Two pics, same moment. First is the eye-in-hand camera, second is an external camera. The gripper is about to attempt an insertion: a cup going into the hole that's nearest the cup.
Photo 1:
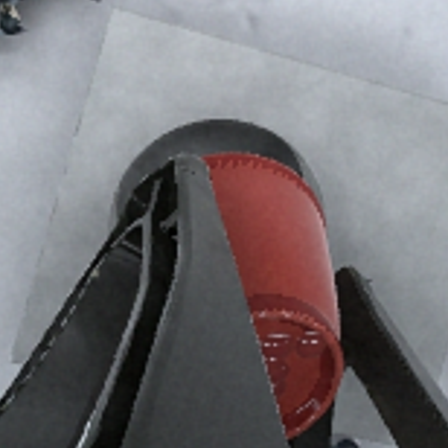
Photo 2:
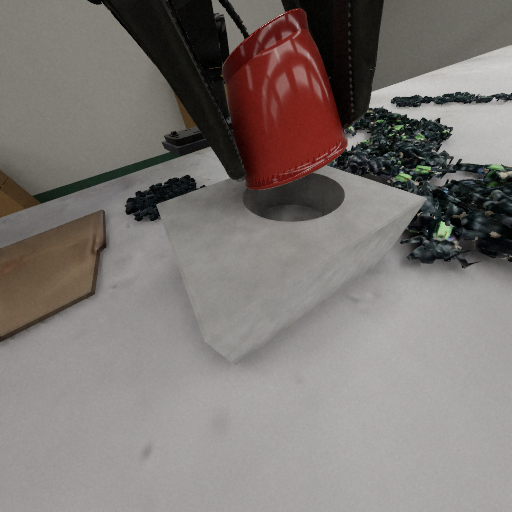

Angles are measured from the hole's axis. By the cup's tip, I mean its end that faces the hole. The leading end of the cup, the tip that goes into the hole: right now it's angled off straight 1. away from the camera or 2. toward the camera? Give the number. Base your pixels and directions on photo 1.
2
